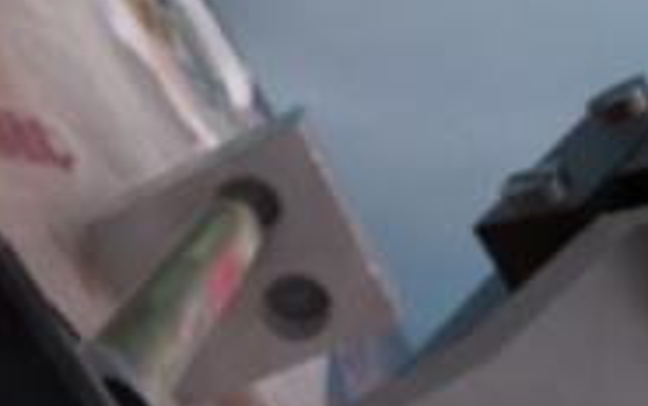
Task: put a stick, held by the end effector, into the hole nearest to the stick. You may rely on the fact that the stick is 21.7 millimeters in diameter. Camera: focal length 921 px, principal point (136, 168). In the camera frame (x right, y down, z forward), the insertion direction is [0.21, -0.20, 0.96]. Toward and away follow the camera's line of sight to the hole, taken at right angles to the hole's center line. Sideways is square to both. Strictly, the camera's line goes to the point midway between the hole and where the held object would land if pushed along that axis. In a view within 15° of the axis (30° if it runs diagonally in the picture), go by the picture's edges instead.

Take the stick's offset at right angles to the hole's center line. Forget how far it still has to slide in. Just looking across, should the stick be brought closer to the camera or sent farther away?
closer

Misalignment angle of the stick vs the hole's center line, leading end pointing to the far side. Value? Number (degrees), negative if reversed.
-8

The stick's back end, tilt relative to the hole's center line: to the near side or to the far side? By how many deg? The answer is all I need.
Far side, 8°

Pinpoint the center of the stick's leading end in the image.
(227, 230)

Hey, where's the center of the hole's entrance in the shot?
(244, 210)

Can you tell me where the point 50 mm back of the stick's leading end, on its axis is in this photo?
(180, 296)

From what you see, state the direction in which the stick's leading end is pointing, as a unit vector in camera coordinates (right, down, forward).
[0.33, -0.28, 0.90]

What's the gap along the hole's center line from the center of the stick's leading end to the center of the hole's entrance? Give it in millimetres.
Unclear at this size: about 10 to 42 mm. A closer look would settle it.

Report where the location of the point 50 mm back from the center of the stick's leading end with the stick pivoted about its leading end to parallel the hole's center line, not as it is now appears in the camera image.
(204, 282)

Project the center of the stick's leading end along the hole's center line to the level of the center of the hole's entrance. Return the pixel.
(233, 218)
